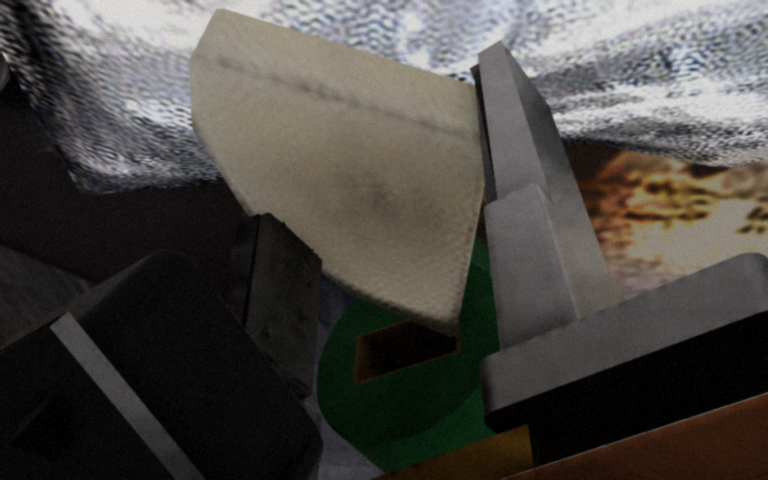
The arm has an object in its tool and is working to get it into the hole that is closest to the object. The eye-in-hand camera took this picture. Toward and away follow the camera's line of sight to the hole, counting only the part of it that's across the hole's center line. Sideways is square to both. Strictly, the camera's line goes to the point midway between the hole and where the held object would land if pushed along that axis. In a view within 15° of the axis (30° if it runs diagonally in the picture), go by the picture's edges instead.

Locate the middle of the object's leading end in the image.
(456, 313)

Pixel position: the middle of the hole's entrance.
(405, 343)

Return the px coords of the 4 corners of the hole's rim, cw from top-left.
(360, 337), (454, 304), (455, 351), (357, 382)

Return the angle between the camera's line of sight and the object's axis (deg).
46 degrees

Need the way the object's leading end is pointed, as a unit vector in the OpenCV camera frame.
[0.52, 0.61, 0.60]

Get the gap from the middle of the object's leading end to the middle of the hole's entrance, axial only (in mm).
4.0 mm

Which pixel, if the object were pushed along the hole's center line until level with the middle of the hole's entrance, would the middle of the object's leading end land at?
(465, 324)

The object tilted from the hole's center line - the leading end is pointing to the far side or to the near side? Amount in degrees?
0 degrees

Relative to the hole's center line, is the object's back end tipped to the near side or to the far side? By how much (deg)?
0 degrees

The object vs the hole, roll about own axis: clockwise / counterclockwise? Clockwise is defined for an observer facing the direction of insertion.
clockwise

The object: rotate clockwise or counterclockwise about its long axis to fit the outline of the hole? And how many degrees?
counterclockwise, 9 degrees

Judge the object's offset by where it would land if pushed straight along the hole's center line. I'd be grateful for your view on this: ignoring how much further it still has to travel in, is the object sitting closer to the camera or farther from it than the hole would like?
closer

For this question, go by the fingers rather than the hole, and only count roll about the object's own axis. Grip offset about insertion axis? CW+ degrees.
+11°

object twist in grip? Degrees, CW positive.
+11°
